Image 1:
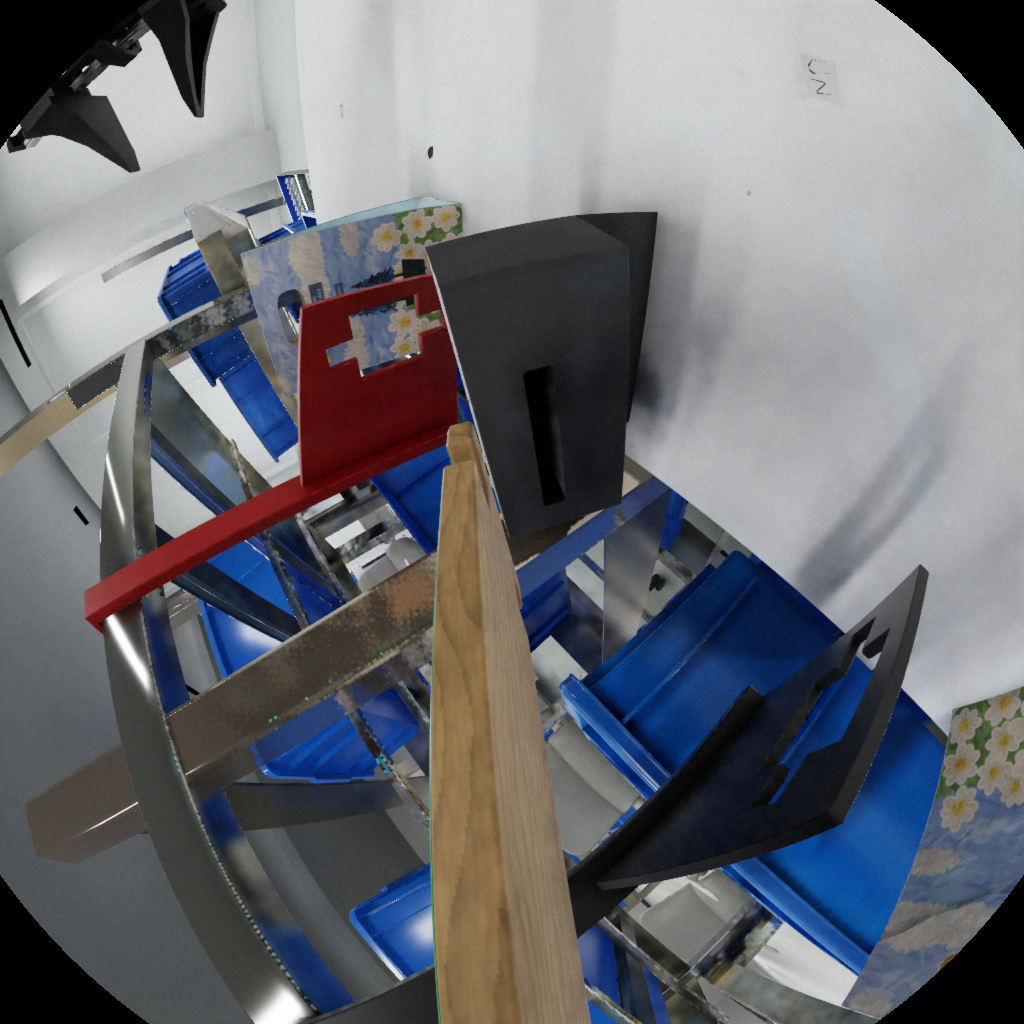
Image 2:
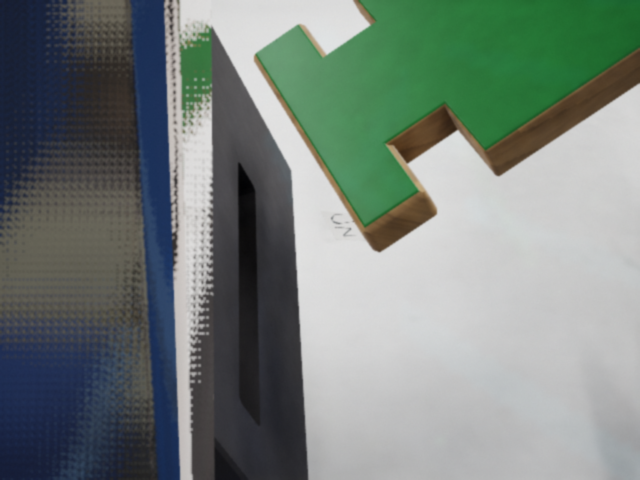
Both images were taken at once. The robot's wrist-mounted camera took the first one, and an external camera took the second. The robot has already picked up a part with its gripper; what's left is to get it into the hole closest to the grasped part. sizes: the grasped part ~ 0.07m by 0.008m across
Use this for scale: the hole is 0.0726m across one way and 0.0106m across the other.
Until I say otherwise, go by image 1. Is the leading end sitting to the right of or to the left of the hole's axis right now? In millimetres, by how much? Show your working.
Leading end at [487, 515], hole at [548, 446]
Gap along the axis ≈ 26.1 mm
Pushed straight in, it lands at [472, 462]
Its miss has a component of 76.9 px to the left
Scale that way ≈ 2.63 px/mm
Offset = 76.9 / 2.63 = 29.2 mm
Final answer: 29.2 mm left
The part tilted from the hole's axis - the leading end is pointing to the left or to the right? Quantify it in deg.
4° right
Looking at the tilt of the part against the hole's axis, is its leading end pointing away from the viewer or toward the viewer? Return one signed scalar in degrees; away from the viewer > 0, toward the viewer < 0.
+18
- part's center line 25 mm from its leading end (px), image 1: [491, 563]
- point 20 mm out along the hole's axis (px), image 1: [565, 482]
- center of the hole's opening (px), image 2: [248, 282]
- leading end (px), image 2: [307, 146]
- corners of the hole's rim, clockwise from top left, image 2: [238, 159], [255, 189], [260, 428], [239, 400]
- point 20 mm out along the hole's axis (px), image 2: [331, 257]
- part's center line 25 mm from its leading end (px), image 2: [409, 76]
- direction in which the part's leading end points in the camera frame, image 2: [-0.83, 0.55, 0.06]
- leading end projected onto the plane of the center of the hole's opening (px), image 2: [191, 184]
